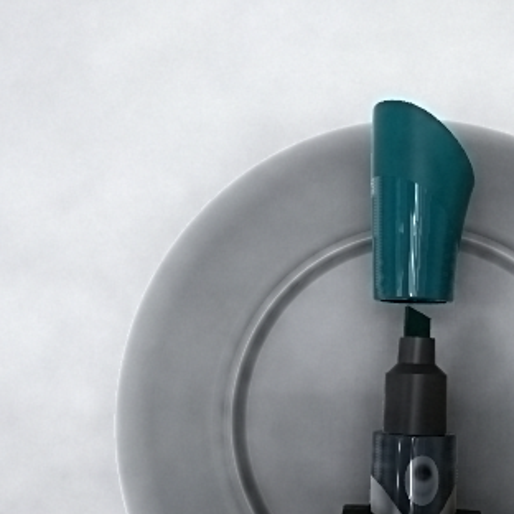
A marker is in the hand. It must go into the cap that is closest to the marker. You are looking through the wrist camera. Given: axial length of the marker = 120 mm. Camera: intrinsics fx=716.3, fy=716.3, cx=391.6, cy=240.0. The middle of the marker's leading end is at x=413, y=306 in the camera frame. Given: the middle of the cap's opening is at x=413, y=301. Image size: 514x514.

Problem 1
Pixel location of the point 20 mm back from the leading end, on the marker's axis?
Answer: x=411, y=410
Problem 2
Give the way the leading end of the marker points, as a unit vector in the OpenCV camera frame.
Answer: [0.03, -0.98, 0.19]
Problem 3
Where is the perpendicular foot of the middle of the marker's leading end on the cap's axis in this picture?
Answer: x=413, y=307
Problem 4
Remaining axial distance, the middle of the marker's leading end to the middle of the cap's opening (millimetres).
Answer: 1 mm
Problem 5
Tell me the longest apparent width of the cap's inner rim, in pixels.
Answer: 67
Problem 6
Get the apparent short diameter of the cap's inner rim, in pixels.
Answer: 4
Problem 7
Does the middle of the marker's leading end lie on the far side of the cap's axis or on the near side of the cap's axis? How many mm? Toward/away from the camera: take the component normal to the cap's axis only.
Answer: Hard to tell from this view: somewhere between 15 mm to the near side and 8 mm to the far side. A closer look or another angle would help.
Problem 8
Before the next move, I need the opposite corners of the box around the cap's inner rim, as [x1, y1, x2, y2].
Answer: [379, 299, 447, 303]
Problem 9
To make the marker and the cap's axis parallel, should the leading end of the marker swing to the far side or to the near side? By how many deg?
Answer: 2.6 degrees to the near side
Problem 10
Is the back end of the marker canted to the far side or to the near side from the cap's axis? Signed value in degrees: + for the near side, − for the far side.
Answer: 2.6
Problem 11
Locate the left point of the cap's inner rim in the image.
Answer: x=379, y=300
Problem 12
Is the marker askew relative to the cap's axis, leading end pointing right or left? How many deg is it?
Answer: 0.0 degrees
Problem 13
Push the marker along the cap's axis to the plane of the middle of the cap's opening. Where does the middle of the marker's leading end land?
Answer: x=414, y=300
